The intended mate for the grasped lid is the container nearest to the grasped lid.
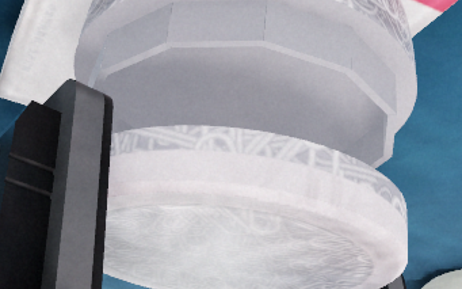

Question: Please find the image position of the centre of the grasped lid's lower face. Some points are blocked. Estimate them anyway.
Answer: [228, 206]

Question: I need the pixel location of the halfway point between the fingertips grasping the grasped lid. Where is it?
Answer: [217, 187]

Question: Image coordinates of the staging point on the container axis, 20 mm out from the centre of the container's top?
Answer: [226, 239]

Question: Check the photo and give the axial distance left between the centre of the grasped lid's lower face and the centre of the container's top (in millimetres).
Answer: 10 mm

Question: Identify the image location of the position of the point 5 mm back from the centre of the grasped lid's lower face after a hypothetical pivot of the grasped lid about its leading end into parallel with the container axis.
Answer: [225, 232]

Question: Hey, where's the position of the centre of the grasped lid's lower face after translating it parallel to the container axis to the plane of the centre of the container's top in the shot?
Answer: [233, 155]

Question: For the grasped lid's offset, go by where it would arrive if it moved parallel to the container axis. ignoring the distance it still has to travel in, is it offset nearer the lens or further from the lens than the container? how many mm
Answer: further from the lens, 8 mm

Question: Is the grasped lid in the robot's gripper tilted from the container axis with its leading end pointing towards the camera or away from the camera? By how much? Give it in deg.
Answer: towards, 3 deg
